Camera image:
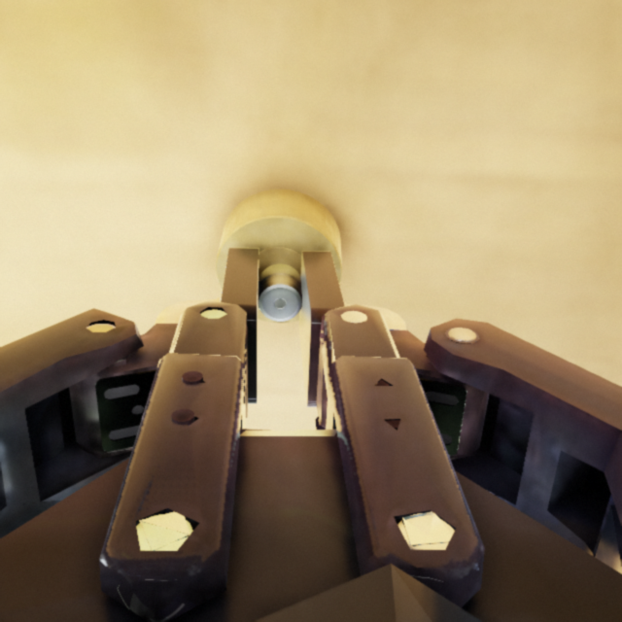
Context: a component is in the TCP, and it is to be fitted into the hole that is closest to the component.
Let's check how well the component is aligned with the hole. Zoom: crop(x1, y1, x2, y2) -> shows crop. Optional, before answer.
crop(230, 230, 350, 350)
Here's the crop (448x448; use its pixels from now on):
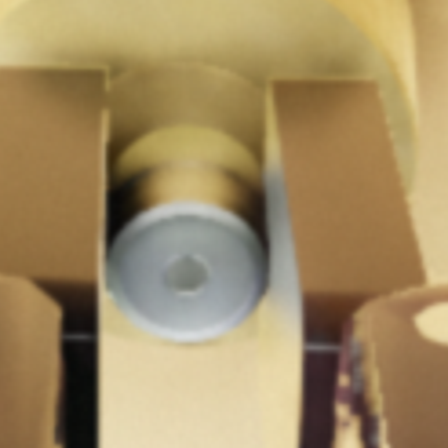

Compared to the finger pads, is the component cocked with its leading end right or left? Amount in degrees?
0°

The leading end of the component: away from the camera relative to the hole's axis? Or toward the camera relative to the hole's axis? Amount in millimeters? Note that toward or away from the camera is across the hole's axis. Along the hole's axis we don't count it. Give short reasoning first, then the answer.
Leading end at [186, 195], hole at [181, 160]
Gap along the axis ≈ 4.2 mm
Pushed straight in, it lands at [189, 160]
Its miss has a component of 0.8 px toward the camera
Scale that way ≈ 12.69 px/mm
Offset = 0.8 / 12.69 = 0.1 mm
Final answer: 0.1 mm toward

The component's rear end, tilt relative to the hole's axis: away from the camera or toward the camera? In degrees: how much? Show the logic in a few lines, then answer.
If it were straight, the component would be seen about 33° from end-on
It's seen about 28° from end-on
Its rear end leans 33 - 28 = 5° toward the camera, so its leading end points away from the camera
Final answer: 5° toward

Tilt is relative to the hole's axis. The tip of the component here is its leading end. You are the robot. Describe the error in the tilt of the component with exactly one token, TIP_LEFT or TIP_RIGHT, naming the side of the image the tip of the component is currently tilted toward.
TIP_LEFT

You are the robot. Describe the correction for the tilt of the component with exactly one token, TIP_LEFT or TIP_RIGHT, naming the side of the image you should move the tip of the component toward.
TIP_RIGHT

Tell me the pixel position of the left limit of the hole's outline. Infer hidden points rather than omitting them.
[66, 149]

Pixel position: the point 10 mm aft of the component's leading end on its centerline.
[187, 271]

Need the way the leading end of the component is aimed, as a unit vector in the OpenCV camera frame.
[-0.04, -0.51, 0.86]

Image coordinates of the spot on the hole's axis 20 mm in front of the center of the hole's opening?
[165, 339]

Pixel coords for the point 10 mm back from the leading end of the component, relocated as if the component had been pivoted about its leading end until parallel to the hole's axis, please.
[179, 283]

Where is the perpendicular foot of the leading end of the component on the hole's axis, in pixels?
[178, 195]
